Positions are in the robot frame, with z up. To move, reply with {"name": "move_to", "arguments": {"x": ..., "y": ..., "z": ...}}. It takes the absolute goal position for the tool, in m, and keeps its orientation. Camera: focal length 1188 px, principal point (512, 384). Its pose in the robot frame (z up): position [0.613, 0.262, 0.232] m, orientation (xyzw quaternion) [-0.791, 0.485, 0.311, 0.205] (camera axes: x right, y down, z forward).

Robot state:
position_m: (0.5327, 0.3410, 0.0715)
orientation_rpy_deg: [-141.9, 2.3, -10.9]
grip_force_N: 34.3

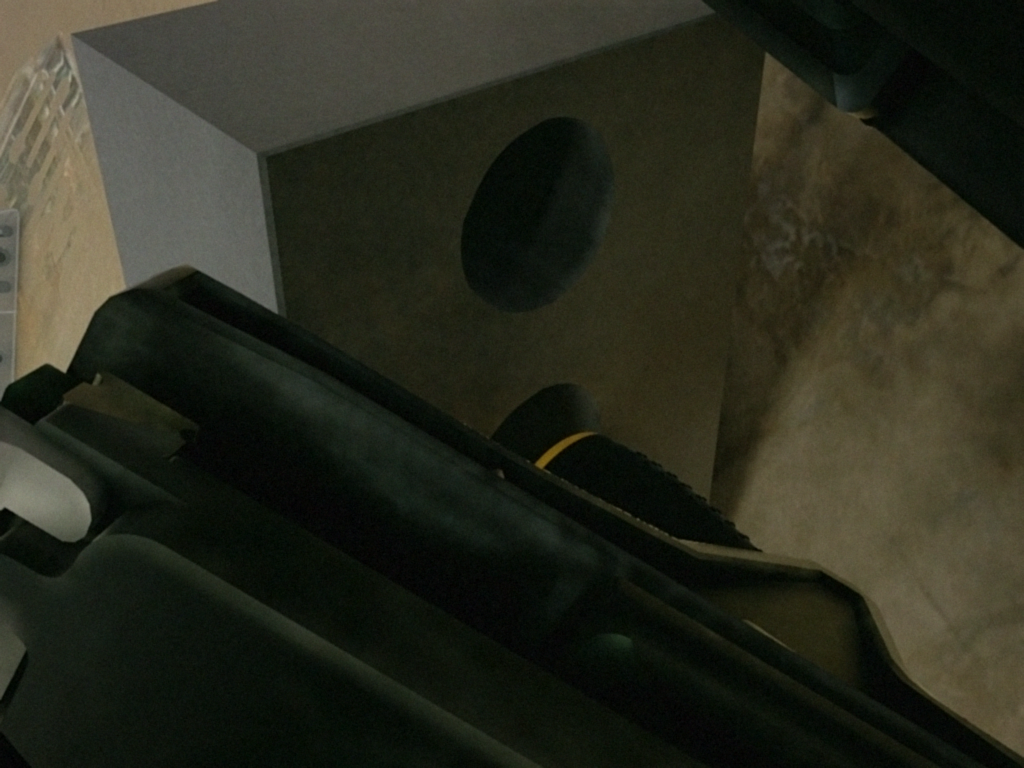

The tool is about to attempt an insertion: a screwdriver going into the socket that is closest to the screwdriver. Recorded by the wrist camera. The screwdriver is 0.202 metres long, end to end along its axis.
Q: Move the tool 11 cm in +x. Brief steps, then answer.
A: Now at (0.5327, 0.3410, 0.0715)
Move by (0.1100, 0.0000, 0.0000)
x: 0.5327 + 0.1100 = 0.6427
y: 0.3410 + 0.0000 = 0.3410
z: 0.0715 + 0.0000 = 0.0715
Answer: {"name": "move_to", "arguments": {"x": 0.6427, "y": 0.3410, "z": 0.0715}}
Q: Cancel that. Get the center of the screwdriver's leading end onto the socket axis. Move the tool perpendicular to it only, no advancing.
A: {"name": "move_to", "arguments": {"x": 0.5325, "y": 0.3410, "z": 0.0718}}
